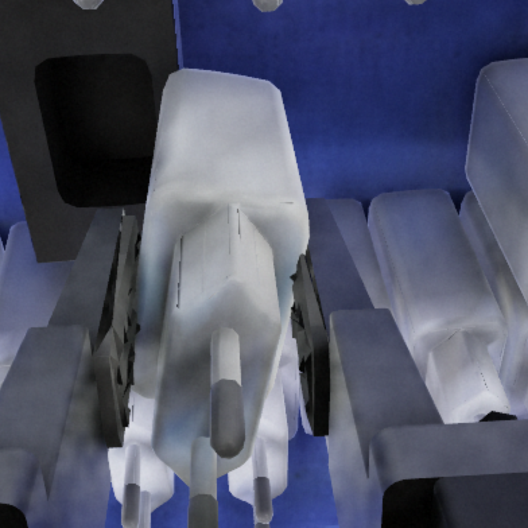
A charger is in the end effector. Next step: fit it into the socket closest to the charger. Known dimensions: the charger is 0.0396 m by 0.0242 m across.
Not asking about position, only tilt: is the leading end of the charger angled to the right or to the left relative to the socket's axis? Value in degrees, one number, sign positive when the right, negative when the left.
+3
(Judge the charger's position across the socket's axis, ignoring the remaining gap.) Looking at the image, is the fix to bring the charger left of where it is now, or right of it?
The fix is to bring it left.
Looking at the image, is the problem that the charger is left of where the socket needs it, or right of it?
It's right of it.
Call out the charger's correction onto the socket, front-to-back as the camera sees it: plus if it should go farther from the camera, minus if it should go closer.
+3.5 mm
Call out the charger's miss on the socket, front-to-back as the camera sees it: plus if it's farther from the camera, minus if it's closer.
-3.5 mm
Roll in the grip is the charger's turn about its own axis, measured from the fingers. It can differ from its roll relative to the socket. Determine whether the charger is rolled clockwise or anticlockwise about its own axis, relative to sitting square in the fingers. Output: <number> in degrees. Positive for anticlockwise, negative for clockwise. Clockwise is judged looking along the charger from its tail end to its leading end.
-12
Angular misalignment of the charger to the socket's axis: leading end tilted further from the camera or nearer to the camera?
Further
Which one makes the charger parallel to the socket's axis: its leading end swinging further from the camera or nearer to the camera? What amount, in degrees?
10 degrees nearer
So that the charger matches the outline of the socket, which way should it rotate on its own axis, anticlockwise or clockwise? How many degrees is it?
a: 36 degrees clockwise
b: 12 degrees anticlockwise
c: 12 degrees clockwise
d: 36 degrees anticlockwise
b
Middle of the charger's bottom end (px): (212, 160)
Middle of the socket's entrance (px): (102, 135)
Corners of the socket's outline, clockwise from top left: (29, 58), (148, 51), (165, 202), (61, 209)
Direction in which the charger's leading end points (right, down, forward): [-0.04, -0.47, 0.88]
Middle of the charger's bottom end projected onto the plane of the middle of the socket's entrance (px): (209, 127)
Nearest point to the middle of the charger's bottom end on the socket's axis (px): (98, 169)
